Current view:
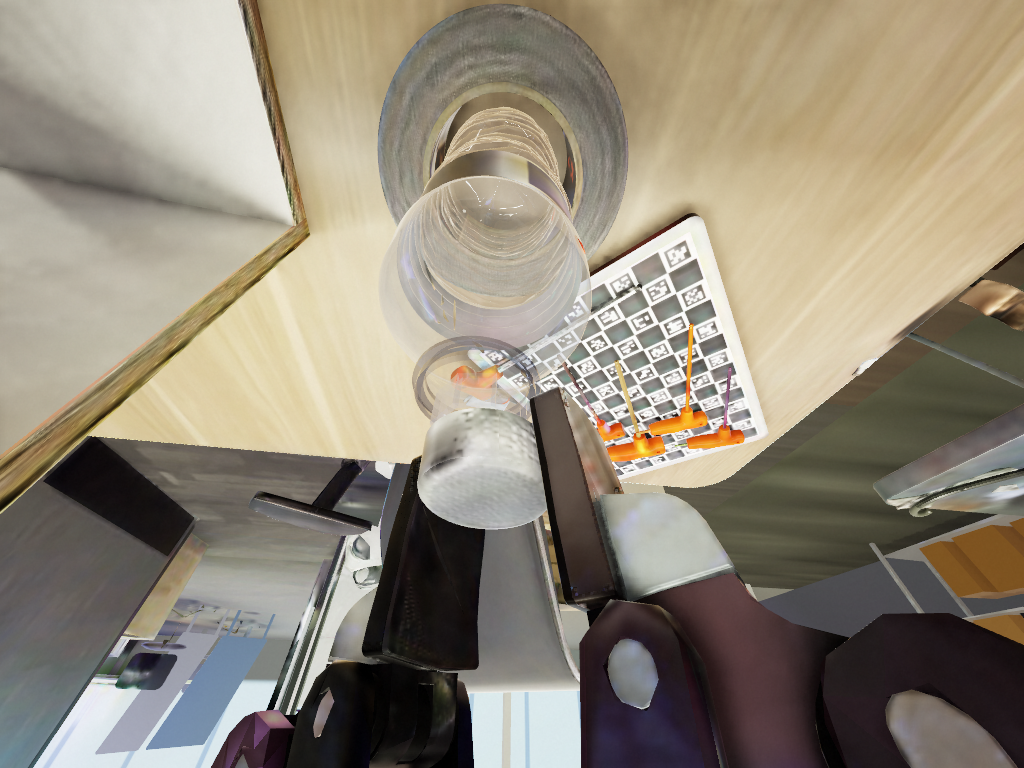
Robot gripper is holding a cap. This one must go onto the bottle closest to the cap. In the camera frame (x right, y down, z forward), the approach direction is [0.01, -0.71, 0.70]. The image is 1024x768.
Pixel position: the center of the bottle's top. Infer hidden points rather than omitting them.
[480, 433]

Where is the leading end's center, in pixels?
[486, 450]

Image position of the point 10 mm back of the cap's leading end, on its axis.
[483, 493]

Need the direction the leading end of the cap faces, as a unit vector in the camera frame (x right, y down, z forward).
[0.01, -0.66, 0.75]

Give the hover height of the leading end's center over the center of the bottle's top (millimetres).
2.4 mm

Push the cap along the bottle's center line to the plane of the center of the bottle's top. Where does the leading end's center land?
[487, 441]

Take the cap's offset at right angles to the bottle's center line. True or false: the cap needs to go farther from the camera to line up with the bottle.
False

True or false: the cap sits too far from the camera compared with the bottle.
True

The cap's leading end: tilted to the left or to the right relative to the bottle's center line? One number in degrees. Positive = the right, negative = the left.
0

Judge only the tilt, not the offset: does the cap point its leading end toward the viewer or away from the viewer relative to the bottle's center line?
Away

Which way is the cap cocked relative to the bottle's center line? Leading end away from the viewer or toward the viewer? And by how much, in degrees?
Away, 4°

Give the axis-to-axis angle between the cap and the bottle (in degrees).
4°
